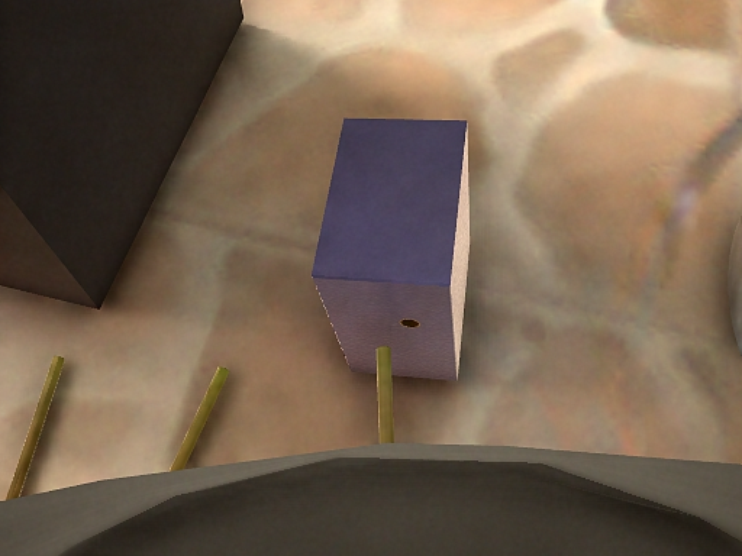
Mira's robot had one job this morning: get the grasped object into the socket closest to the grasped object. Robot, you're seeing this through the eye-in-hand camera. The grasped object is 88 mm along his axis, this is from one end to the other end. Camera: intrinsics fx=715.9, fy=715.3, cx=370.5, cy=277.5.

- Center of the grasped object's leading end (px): x=383, y=348
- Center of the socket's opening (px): x=409, y=323
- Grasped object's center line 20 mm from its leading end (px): x=385, y=422
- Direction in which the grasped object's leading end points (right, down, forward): [-0.01, -0.88, 0.47]
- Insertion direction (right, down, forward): [0.14, -0.87, 0.47]
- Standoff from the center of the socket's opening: 6.0 mm
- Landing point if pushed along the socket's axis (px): x=386, y=328
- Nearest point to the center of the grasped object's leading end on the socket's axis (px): x=407, y=344

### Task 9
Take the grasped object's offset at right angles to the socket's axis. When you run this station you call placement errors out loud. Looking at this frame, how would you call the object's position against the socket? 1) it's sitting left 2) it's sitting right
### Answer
1

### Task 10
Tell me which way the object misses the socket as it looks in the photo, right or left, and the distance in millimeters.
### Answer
Left, 5.9 millimeters

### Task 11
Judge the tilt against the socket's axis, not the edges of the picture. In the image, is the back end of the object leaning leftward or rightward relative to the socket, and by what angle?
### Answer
Rightward, 9°

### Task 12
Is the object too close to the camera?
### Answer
No.

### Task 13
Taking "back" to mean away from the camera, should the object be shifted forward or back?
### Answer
forward
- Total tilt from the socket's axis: 9°
